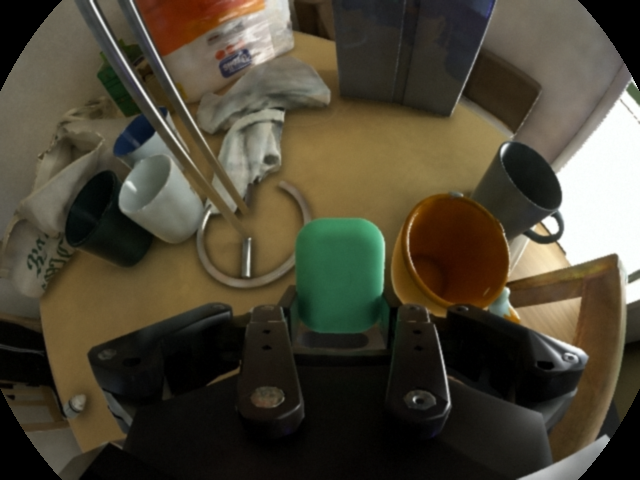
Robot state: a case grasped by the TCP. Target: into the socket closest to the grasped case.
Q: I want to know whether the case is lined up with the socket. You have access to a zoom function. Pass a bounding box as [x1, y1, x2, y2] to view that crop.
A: [220, 180, 520, 480]
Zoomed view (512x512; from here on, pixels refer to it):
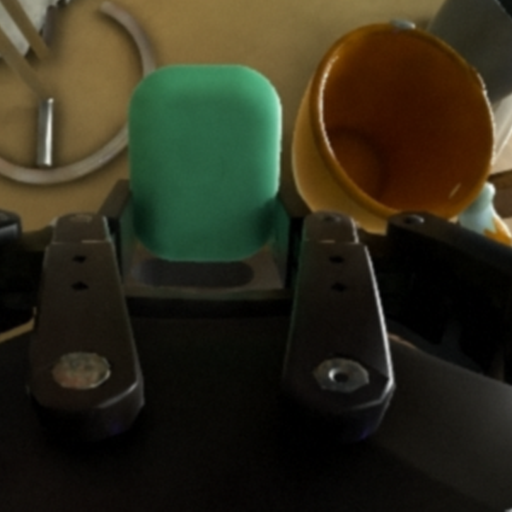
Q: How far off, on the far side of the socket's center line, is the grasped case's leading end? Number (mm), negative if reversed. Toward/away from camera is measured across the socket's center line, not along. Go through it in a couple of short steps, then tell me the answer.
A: Leading end at [202, 257], socket at [192, 272]
Gap along the axis ≈ 18.8 mm
Pushed straight in, it lands at [201, 306]
Its miss has a component of 33.6 px closer to the camera
Scale that way ≈ 1.31 px/mm
Offset = 33.6 / 1.31 = 25.6 mm
Final answer: -25.6
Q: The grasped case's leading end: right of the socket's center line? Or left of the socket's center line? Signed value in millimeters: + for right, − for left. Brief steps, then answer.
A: Leading end at [202, 257], socket at [192, 272]
Gap along the axis ≈ 18.8 mm
Pushed straight in, it lands at [201, 306]
Its miss has a component of 9.3 px right
Scale that way ≈ 2.76 px/mm
Offset = 9.3 / 2.76 = 3.4 mm
Final answer: 3.4
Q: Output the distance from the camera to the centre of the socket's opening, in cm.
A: 16.7 cm
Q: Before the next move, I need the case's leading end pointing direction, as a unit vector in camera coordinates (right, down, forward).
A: [0.01, 0.99, 0.11]
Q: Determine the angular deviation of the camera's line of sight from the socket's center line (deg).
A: 63
